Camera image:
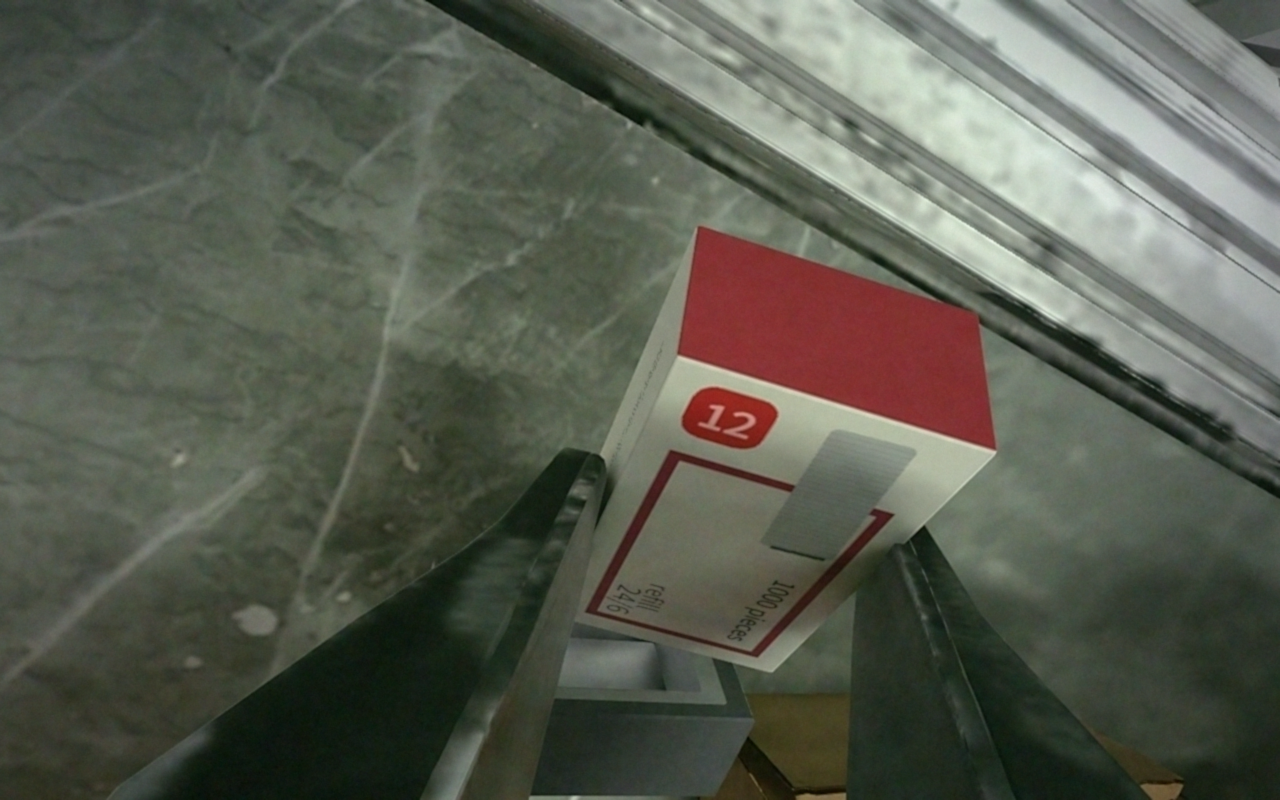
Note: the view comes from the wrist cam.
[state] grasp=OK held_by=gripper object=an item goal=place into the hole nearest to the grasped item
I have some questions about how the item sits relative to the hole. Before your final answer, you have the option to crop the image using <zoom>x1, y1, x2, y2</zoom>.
<zoom>200, 30, 970, 800</zoom>
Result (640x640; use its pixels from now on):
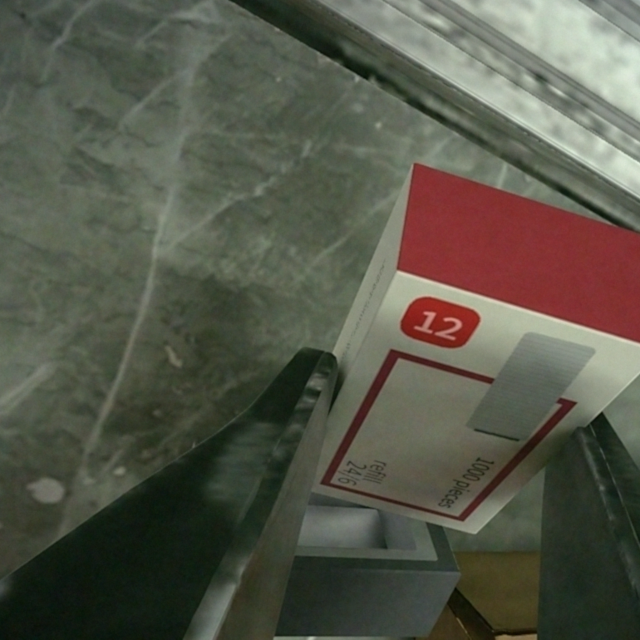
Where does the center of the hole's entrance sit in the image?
(324, 504)
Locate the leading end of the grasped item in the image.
(392, 461)
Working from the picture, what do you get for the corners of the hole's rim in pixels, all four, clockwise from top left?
(235, 460), (392, 472), (417, 550), (242, 543)
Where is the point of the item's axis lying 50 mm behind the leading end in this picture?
(484, 324)
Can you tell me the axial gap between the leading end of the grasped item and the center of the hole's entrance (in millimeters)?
20.6 mm
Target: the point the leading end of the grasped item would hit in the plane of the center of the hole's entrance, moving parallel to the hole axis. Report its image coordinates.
(364, 528)
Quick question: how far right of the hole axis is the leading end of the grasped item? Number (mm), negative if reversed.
+10.3
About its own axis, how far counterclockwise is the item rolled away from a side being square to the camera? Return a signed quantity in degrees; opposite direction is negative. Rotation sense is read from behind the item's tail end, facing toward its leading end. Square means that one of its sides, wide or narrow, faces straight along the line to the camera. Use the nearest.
+23
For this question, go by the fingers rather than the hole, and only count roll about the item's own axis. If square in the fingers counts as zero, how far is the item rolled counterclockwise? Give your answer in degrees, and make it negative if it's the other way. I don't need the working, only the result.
+1
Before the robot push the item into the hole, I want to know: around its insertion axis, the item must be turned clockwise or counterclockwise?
Counterclockwise
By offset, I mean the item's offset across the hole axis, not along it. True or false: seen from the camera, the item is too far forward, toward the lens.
True
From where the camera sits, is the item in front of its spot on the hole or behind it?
in front
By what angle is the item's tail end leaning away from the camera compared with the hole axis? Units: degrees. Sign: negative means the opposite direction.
-20
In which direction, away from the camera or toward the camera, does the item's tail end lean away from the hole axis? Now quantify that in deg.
toward, 20°
